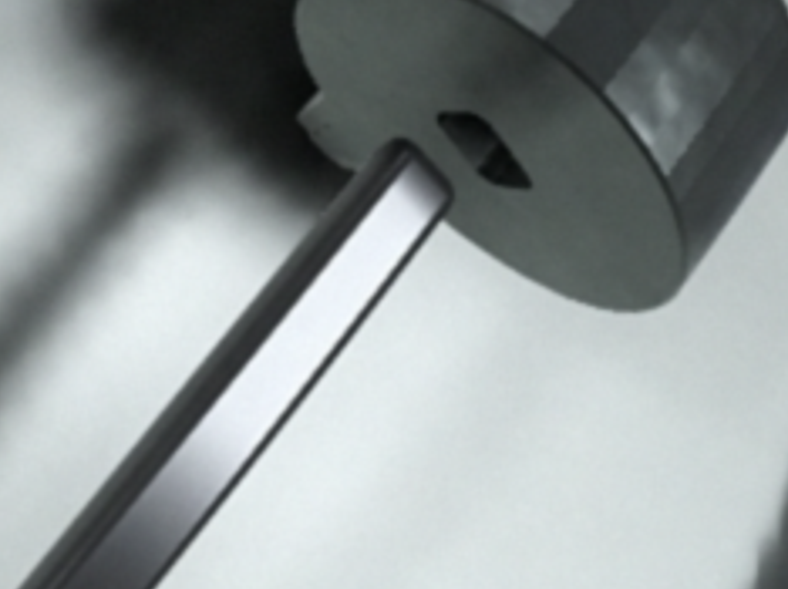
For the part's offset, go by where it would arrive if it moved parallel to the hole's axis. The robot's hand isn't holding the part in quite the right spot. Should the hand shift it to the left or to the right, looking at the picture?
It should shift it to the right.
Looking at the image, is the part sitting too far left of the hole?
Yes
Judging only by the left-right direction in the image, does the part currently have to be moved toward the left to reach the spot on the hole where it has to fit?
No
